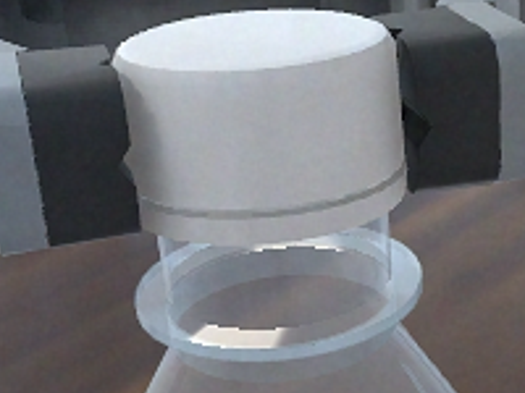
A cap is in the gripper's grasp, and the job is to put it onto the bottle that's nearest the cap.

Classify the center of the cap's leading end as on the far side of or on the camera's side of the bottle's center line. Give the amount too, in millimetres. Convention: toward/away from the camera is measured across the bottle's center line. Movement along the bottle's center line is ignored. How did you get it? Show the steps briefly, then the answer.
Leading end at [269, 196], bottle at [279, 275]
Gap along the axis ≈ 9.9 mm
Pushed straight on, it lands at [277, 274]
Its miss has a component of 0.5 px away from the camera
Scale that way ≈ 3.77 px/mm
Offset = 0.5 / 3.77 = 0.1 mm
=> 0.1 mm to the far side

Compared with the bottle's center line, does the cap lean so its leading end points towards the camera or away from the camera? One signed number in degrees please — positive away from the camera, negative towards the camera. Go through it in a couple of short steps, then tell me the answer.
Leading end at [269, 196]
10 mm back along its center line: [260, 110]
If it were straight, that would be at [260, 112]
The difference has a component of 2.2 px away from the camera
At about 3.01 px/mm, that's 2.2 / 3.01 = 0.7 mm
Its upper end leans asin(0.7 / 10) = 4° that way, so its leading end points towards the camera
=> -4

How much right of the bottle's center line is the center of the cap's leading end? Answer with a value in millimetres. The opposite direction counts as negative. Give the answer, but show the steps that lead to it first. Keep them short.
Leading end at [269, 196], bottle at [279, 275]
Gap along the axis ≈ 9.9 mm
Pushed straight on, it lands at [277, 274]
Its miss has a component of 1.3 px left
Scale that way ≈ 8.67 px/mm
Offset = 1.3 / 8.67 = 0.1 mm
=> -0.1
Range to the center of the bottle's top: 15.8 cm
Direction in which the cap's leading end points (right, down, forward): [0.04, 0.92, 0.39]
